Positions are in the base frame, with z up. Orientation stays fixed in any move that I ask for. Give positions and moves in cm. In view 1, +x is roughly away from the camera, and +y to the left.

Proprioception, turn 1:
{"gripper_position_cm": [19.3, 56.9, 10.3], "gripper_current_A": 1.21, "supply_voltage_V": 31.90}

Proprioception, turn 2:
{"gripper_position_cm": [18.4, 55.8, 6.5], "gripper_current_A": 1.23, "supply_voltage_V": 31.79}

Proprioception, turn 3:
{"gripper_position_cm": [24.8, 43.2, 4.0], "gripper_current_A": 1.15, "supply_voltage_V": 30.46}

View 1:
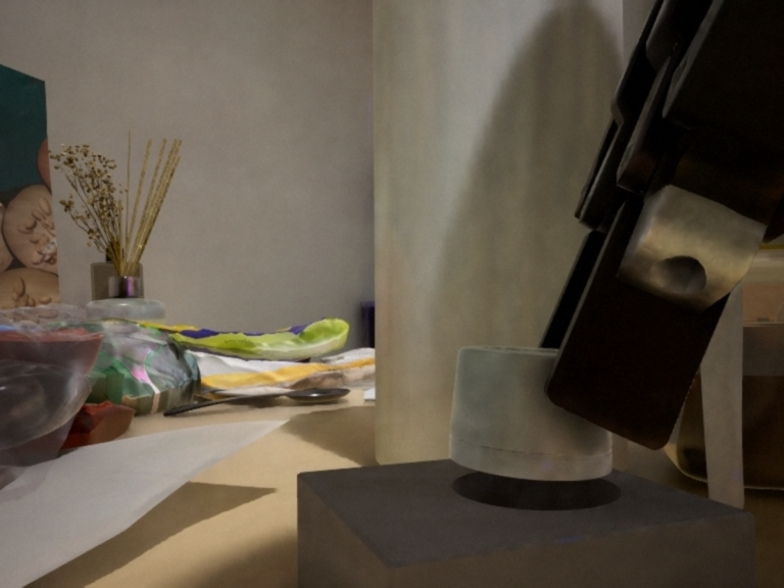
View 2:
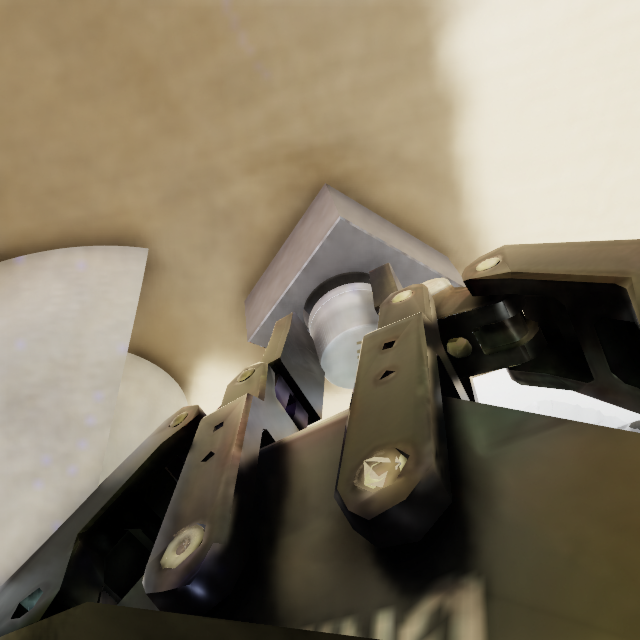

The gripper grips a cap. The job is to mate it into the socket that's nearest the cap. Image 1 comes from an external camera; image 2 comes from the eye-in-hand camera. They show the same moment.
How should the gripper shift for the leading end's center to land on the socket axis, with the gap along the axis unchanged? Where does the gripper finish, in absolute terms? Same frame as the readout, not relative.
[24.8, 43.1, 4.0]
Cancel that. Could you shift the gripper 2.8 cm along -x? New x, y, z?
[22.0, 43.2, 4.0]
